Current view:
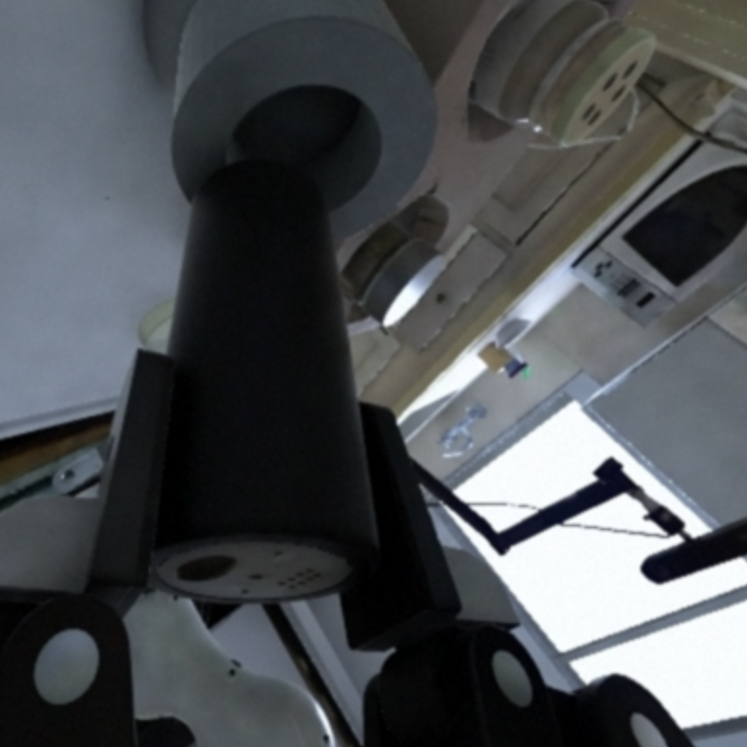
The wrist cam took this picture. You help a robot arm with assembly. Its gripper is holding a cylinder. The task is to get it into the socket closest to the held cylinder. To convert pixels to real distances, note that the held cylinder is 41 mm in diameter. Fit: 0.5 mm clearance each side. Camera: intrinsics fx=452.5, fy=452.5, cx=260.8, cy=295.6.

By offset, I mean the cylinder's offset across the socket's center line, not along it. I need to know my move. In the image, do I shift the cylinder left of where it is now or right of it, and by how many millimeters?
Right of it, 15 mm
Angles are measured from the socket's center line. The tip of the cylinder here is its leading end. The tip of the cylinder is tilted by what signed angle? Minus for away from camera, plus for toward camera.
-9°
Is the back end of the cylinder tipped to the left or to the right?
left
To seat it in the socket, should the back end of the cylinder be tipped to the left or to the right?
right
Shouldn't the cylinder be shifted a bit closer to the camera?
Yes
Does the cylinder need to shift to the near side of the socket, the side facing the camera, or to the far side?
near
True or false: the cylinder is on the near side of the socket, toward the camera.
False
